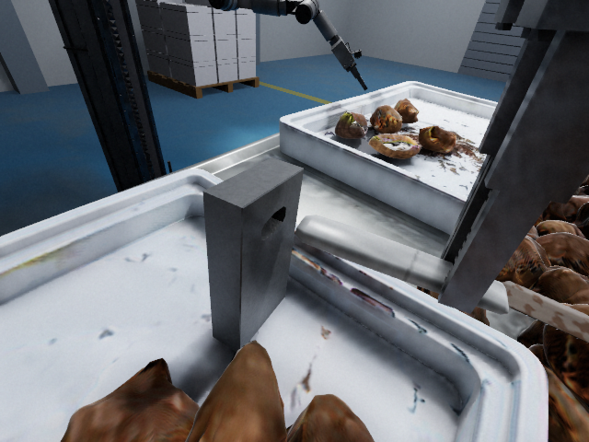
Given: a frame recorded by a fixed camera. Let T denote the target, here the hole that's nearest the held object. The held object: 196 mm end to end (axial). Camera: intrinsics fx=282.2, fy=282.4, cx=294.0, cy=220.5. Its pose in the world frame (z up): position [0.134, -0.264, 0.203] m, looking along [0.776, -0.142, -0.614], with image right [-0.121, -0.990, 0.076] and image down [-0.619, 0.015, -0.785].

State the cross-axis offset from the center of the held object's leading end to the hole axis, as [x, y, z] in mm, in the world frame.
[-6.3, 4.7, 0.9]

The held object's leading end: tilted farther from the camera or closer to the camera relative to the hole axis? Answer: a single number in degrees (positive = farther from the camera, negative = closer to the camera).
-3

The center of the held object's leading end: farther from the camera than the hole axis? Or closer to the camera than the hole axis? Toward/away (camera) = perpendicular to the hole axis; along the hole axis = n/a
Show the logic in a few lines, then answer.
Leading end at (299, 224), hole at (274, 223)
Gap along the axis ≈ 10.6 mm
Pushed straight in, it lands at (282, 216)
Its miss has a component of 4.8 px farther from the camera
Scale that way ≈ 0.76 px/mm
Offset = 4.8 / 0.76 = 6.3 mm
So: farther

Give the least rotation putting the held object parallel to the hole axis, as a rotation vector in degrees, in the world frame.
[-1, 0, -4]

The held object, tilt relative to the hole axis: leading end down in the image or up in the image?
down

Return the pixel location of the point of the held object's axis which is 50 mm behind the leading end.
(394, 259)

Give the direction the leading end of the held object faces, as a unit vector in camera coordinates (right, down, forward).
[-0.90, -0.33, 0.29]

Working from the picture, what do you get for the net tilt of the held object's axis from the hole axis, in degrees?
4 degrees
